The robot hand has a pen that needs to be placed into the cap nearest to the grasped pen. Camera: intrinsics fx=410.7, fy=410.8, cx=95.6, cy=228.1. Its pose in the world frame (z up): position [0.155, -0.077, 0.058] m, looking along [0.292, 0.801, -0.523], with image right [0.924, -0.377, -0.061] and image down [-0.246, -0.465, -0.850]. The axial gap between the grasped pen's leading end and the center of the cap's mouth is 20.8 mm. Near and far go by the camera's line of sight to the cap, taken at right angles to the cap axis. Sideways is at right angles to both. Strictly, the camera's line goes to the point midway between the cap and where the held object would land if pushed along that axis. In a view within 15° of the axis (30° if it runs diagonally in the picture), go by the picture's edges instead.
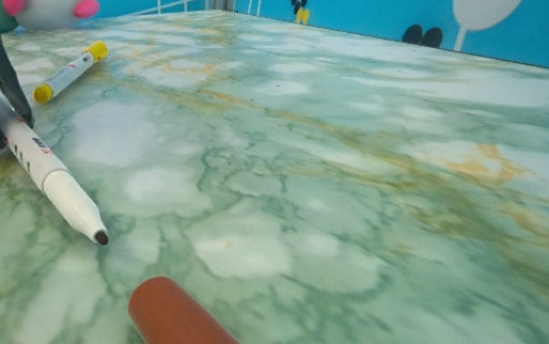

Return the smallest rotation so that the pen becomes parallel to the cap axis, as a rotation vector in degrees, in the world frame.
[-2, 0, -1]
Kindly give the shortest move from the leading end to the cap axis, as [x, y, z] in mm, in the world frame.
[0.3, 0.0, -0.3]
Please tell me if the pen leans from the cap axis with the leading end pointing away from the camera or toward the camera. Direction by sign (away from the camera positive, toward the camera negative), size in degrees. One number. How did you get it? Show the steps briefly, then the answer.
Leading end at (106, 243)
50 mm back along its center line: (40, 162)
If it were straight, that would be at (44, 167)
The difference has a component of 6.4 px toward the camera
At about 2.9 px/mm, that's 6.4 / 2.9 = 2.2 mm
Its rear end leans asin(2.2 / 50) = 3° that way, so its leading end points away from the camera
Answer: 3
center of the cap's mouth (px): (152, 299)
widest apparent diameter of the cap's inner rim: 51 px
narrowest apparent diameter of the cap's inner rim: 34 px
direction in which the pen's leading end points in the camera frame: [0.40, 0.48, -0.78]
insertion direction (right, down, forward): [0.38, 0.46, -0.81]
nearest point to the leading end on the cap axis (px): (107, 244)
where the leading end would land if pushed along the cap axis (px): (151, 299)
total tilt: 3°
